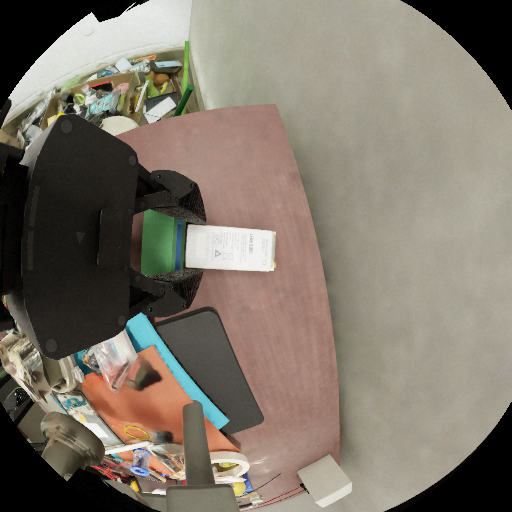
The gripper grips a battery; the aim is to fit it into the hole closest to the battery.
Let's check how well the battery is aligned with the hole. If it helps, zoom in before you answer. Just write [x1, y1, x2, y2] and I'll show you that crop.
[130, 170, 290, 330]
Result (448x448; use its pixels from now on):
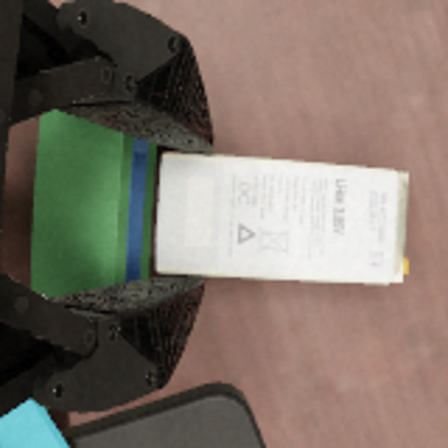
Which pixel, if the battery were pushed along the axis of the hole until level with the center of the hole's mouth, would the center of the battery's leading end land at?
[145, 211]
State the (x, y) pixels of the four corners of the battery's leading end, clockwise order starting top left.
[161, 151], [162, 153], [154, 271], [153, 272]
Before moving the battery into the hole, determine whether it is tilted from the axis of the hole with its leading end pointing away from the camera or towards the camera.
towards
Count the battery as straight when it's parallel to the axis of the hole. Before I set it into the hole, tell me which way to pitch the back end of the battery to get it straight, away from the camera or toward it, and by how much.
Toward the camera by 19°
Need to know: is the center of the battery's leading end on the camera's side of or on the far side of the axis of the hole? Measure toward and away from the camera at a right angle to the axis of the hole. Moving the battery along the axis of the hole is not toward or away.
far side
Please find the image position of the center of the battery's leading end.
[157, 211]
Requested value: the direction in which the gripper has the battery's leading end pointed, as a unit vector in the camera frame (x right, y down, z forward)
[-0.97, -0.06, -0.25]
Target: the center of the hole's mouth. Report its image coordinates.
[135, 218]
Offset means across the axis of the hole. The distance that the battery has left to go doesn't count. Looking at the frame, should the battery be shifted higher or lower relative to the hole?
Lower
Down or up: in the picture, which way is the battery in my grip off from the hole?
up
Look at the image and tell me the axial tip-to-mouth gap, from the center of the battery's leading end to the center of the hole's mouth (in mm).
5.0
